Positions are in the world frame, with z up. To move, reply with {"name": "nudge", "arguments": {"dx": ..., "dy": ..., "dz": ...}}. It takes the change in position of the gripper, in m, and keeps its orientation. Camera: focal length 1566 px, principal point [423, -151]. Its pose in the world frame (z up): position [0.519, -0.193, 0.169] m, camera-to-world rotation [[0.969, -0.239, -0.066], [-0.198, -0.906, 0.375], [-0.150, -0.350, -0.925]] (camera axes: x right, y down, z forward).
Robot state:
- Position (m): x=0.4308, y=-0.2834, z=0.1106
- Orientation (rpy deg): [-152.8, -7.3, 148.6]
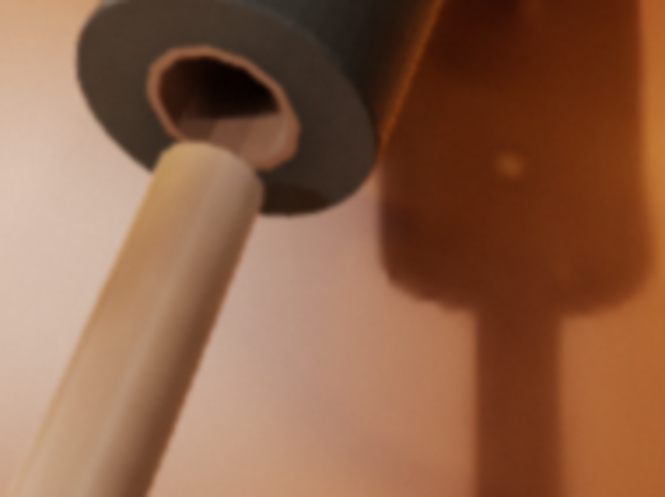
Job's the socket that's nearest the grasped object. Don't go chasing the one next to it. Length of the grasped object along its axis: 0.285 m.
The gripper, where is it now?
x=0.4308, y=-0.2834, z=0.1106
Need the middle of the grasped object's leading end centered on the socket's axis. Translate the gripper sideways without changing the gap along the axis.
{"name": "nudge", "arguments": {"dx": -0.0006, "dy": 0.0013, "dz": 0.0015}}
